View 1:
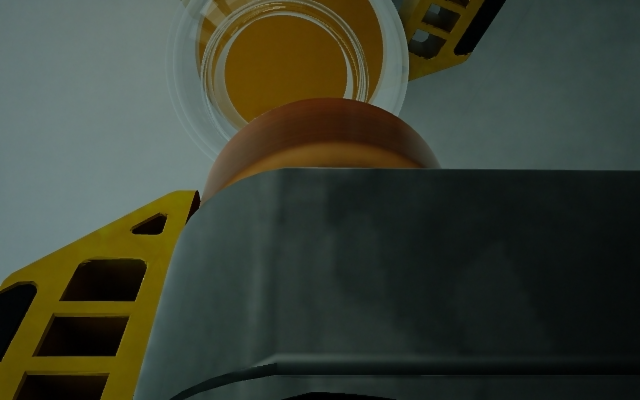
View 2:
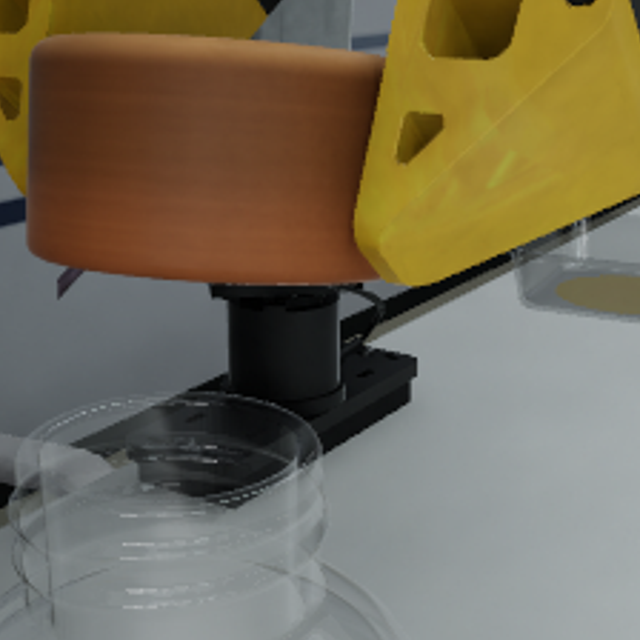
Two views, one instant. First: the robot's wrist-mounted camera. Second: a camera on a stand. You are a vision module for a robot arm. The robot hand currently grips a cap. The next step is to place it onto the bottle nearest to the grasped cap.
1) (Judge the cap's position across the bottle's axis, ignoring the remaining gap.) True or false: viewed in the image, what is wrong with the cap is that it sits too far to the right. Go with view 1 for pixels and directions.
True
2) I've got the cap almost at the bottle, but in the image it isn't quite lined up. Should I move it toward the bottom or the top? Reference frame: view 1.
top
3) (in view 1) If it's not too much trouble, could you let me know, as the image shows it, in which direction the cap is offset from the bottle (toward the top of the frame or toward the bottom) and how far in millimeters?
Toward the bottom of the frame, 23.3 mm
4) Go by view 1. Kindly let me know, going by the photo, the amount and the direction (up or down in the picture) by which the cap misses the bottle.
Down, 23.3 mm
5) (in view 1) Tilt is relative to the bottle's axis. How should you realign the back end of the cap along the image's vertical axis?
Tilt it up
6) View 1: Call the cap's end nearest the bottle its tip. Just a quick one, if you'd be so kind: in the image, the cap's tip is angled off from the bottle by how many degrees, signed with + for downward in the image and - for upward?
-9°
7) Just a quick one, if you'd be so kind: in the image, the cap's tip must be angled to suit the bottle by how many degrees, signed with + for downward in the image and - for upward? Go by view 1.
+9°
